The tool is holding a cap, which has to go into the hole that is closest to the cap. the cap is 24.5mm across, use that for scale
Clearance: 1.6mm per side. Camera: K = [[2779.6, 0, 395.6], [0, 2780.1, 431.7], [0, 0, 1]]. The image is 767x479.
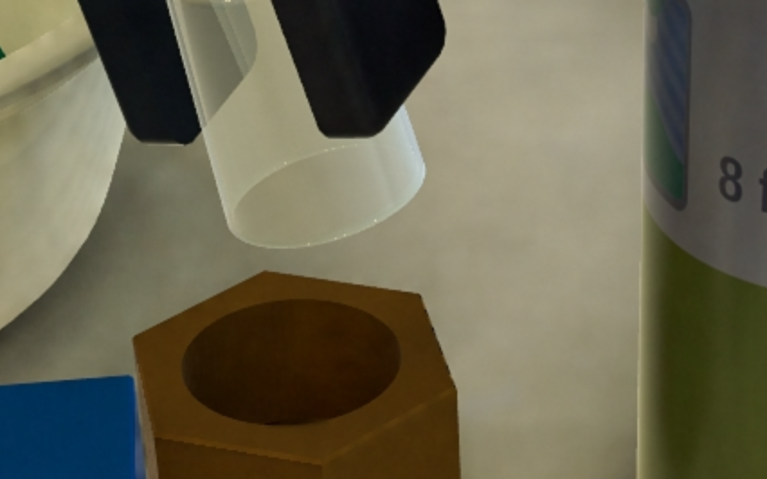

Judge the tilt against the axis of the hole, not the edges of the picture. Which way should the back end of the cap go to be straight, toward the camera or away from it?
Toward the camera, by 5°.
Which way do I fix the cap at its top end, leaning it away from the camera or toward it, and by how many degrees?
Toward the camera, 5°
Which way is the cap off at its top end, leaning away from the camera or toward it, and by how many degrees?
Away from the camera, 5°
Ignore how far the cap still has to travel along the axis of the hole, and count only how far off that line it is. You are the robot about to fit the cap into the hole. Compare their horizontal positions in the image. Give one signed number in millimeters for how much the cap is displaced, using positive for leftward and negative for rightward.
-5.8 mm
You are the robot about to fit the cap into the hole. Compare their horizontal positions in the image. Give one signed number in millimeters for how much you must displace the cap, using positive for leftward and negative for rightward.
+5.8 mm
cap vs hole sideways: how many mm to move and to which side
5.8 mm, left
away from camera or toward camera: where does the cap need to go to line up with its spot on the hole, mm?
away from camera, 2.5 mm
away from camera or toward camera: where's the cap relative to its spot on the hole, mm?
toward camera, 2.5 mm
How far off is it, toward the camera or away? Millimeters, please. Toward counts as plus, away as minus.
+2.5 mm
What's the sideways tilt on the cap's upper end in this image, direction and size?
Left, 12°
